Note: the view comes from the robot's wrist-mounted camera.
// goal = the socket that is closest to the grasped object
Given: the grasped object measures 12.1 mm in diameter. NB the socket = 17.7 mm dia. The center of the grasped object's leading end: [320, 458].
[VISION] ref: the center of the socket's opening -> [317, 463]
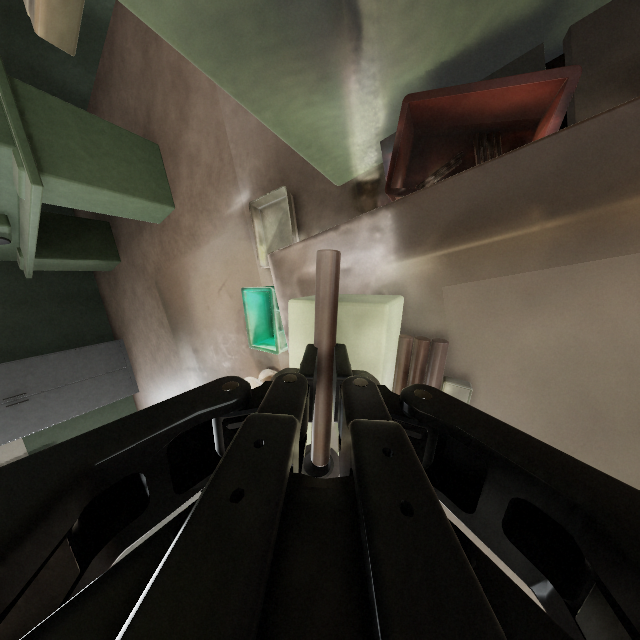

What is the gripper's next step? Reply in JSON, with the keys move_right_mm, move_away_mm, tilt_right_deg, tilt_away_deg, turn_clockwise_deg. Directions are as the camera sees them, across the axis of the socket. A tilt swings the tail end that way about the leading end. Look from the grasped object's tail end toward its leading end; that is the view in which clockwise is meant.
{"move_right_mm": -1.9, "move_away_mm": -1.1, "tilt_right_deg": -1, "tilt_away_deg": -1, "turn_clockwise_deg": 0}
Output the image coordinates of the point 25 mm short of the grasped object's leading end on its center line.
[321, 424]
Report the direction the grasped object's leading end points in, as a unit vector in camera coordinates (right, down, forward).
[-0.03, 0.98, 0.22]
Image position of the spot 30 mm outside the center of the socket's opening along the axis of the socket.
[317, 422]
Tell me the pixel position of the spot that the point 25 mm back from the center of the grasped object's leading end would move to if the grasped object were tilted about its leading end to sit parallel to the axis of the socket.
[320, 425]
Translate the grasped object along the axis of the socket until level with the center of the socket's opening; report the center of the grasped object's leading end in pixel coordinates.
[320, 461]
